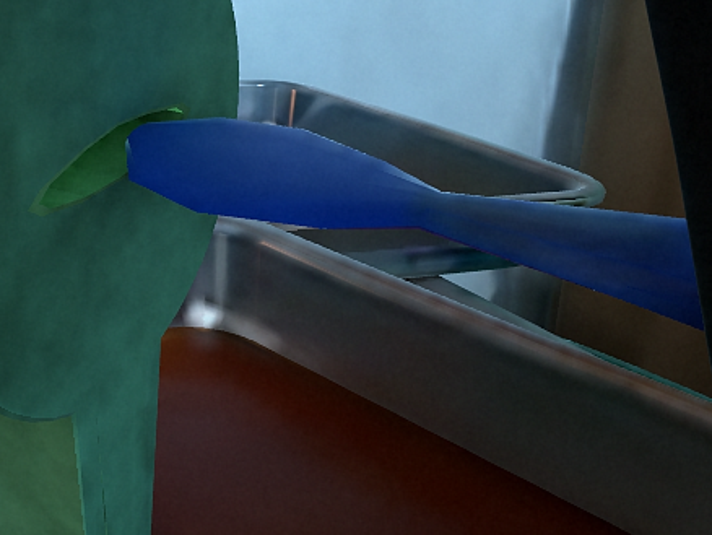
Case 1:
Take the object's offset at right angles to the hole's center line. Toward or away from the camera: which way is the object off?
Away from the camera

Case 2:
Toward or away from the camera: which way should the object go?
Toward the camera

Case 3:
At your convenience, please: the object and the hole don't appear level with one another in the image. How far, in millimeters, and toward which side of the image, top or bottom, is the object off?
Toward the top, 3 mm

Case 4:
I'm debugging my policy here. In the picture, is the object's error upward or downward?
Upward

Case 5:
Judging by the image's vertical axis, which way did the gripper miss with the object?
Up

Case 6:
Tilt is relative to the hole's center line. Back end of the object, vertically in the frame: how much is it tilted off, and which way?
2.1°, down

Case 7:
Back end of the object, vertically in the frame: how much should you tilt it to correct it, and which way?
2.1°, up

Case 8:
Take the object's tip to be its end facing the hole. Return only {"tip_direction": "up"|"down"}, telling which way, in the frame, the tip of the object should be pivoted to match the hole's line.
{"tip_direction": "down"}
